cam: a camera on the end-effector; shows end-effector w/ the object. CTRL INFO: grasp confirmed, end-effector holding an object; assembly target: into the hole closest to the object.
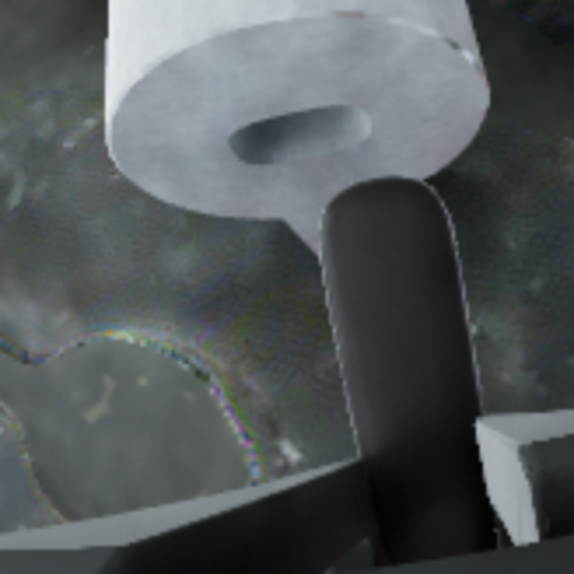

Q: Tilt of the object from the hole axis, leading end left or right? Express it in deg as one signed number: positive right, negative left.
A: 0

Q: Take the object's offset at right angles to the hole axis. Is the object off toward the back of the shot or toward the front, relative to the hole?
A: Toward the front

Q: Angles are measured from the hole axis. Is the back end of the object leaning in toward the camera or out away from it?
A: away

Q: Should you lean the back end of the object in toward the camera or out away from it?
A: toward
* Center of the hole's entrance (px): [300, 136]
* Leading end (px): [376, 180]
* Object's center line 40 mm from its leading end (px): [426, 461]
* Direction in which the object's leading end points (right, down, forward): [-0.18, -0.95, 0.24]
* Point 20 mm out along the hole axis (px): [316, 259]
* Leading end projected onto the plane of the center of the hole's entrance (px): [365, 117]
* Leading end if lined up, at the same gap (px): [308, 200]
